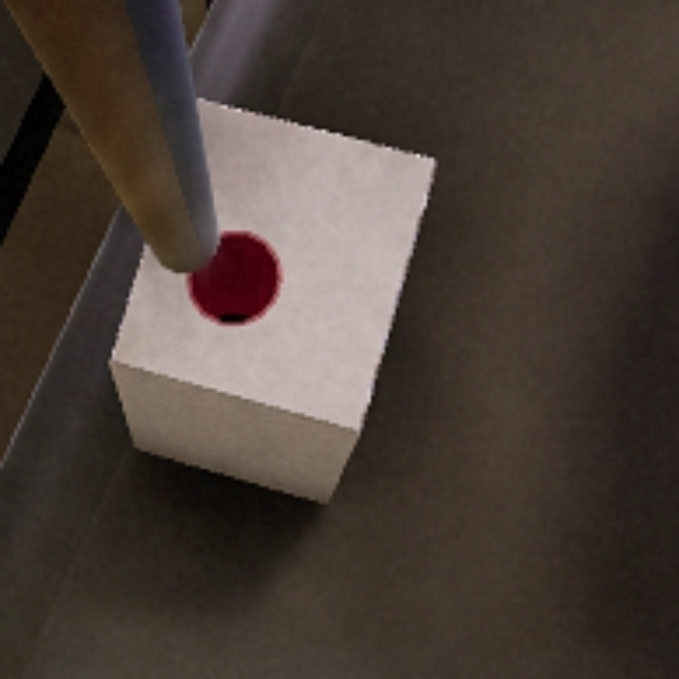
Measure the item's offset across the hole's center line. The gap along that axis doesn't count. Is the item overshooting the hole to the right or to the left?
left
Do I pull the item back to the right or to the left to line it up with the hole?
right
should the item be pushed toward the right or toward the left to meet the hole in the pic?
toward the right
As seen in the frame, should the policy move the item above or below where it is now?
Above
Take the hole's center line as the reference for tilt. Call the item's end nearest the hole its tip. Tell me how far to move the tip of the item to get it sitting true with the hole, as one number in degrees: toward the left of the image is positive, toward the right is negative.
4°
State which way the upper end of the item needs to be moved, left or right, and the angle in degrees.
Right, 4 degrees
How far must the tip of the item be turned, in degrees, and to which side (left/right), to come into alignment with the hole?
4 degrees, left
